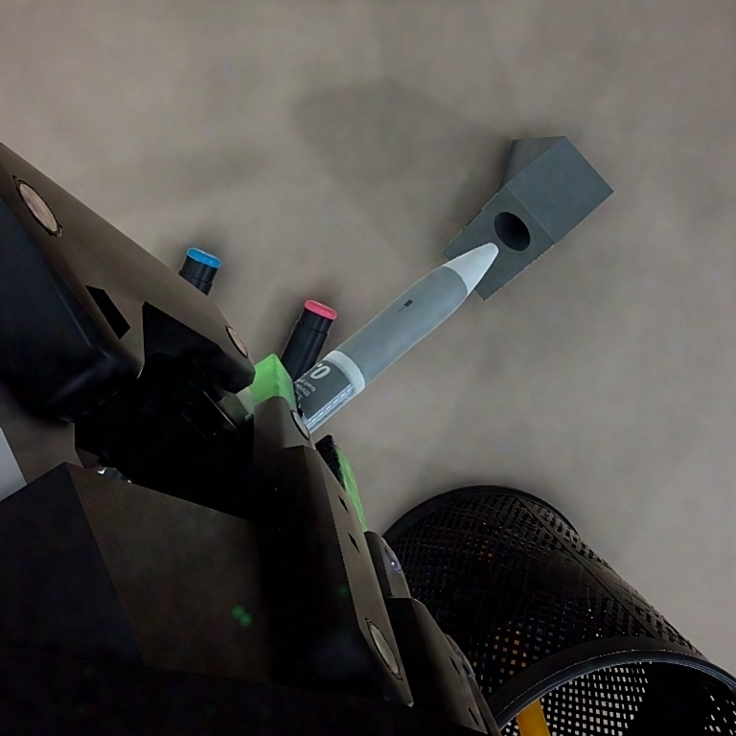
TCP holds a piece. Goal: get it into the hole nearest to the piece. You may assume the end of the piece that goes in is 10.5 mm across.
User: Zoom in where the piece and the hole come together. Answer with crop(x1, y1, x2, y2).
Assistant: crop(380, 130, 620, 370)
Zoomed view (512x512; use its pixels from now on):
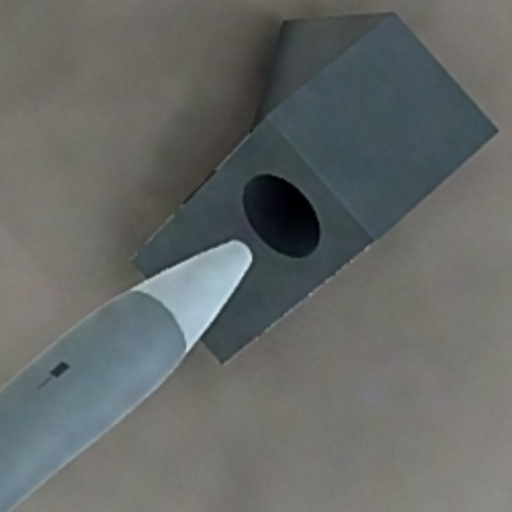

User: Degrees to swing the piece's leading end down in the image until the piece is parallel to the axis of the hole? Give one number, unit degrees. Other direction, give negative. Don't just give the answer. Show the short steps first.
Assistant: Leading end at (241,252)
30 mm back along its center line: (64,400)
If it were straight, that would be at (66,402)
The difference has a component of 2.5 px up in the image
At about 9.38 px/mm, that's 2.5 / 9.38 = 0.3 mm
Its tail end leans asin(0.3 / 30) = 1° that way, so its leading end points down in the image
So: -1

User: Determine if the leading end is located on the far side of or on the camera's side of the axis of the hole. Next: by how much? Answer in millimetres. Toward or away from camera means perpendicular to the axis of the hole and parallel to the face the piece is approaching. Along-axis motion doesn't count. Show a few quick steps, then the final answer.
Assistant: Leading end at (241,252), hole at (280,216)
Gap along the axis ≈ 9.9 mm
Pushed straight in, it lands at (294,206)
Its miss has a component of 16.6 px towards the camera
Scale that way ≈ 5.48 px/mm
Offset = 16.6 / 5.48 = 3.0 mm
So: 3.0 mm to the camera's side
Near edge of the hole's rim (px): (304,196)
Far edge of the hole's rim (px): (258,236)
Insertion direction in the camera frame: [0.69, -0.59, 0.42]
